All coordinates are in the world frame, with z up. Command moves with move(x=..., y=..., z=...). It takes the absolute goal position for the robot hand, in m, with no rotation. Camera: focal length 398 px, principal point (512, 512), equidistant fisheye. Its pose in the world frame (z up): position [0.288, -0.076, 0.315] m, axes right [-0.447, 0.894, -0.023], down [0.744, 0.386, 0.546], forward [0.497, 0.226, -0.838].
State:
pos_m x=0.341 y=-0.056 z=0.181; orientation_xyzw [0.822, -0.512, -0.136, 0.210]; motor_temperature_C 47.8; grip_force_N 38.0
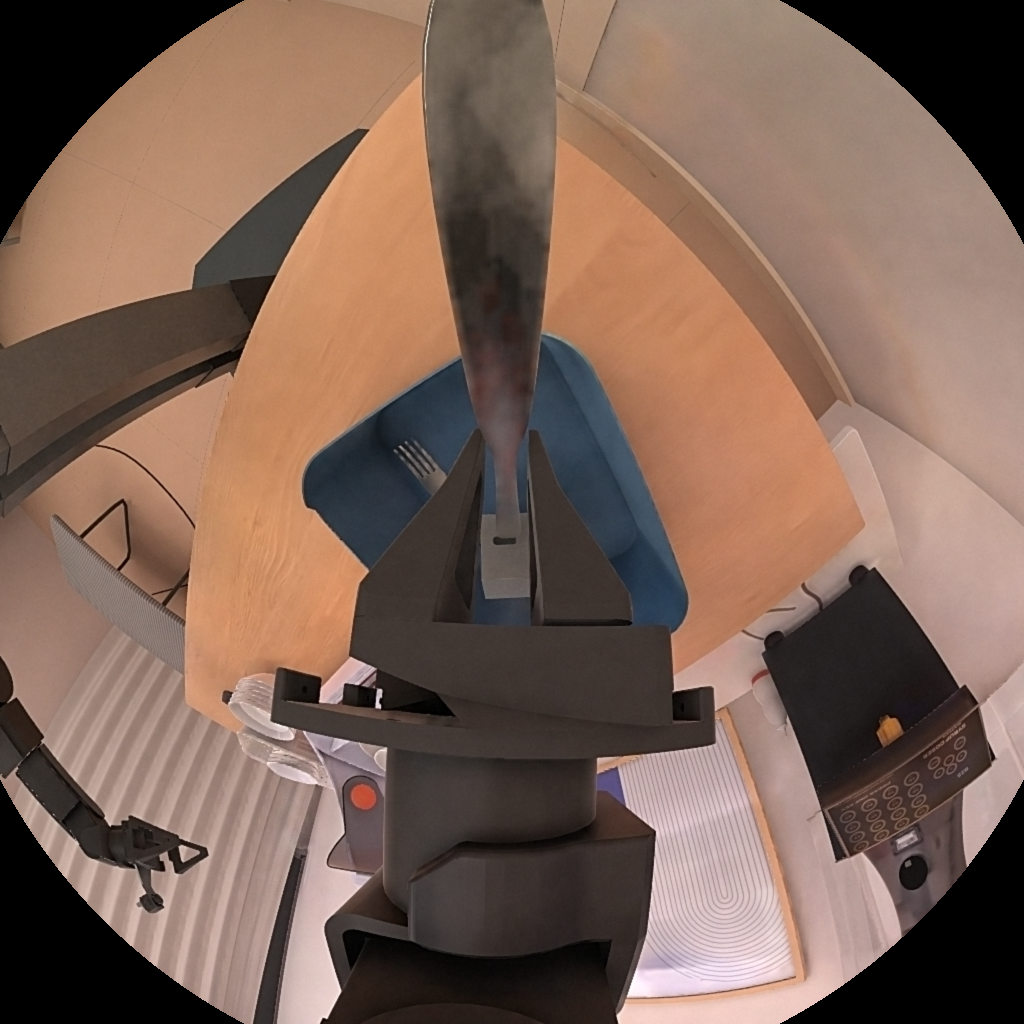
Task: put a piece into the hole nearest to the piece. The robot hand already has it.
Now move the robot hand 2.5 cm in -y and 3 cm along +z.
move(x=0.341, y=-0.081, z=0.211)

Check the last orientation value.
[0.822, -0.512, -0.136, 0.210]

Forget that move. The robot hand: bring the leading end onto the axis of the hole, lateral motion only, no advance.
move(x=0.340, y=-0.060, z=0.176)
